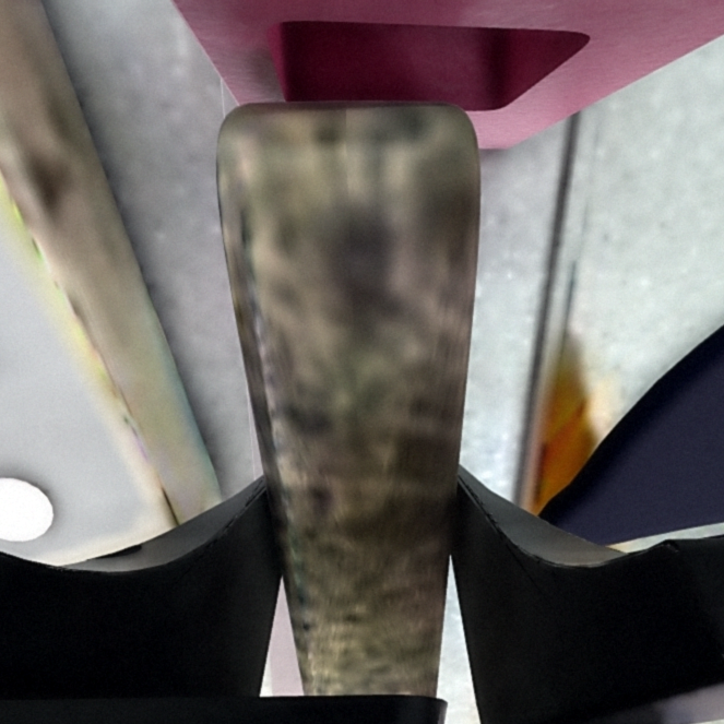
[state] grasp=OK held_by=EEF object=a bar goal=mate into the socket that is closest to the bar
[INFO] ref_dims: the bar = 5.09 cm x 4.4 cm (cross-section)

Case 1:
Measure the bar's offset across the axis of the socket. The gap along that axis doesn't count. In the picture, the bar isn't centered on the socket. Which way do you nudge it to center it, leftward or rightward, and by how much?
Rightward, 12.4 mm
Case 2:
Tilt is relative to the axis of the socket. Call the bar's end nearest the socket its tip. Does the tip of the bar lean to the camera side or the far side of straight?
It leans to the camera side, by 9°.
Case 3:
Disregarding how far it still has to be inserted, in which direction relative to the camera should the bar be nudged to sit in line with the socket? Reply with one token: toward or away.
toward
